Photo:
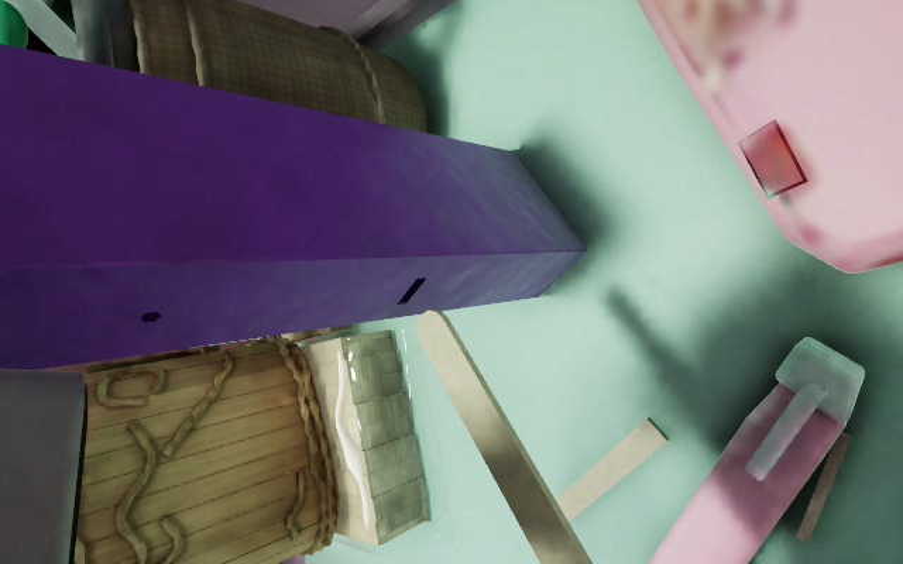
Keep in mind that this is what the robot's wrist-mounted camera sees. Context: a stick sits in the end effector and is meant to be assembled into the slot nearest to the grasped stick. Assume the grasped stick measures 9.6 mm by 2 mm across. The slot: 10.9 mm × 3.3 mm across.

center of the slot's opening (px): (411, 291)
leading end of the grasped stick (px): (424, 313)
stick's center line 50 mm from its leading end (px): (539, 516)
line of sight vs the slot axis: 65 degrees
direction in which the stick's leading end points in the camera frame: [-0.48, -0.78, 0.40]
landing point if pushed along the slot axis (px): (407, 283)
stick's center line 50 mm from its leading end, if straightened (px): (537, 518)
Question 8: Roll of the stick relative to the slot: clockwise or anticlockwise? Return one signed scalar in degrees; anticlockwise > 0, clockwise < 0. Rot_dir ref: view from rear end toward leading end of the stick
-5
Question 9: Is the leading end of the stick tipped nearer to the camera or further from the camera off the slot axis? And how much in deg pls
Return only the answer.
0 degrees
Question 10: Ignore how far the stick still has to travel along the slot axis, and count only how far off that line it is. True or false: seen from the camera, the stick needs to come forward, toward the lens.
False
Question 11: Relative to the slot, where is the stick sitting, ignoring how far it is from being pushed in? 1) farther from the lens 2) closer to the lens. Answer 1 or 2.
2
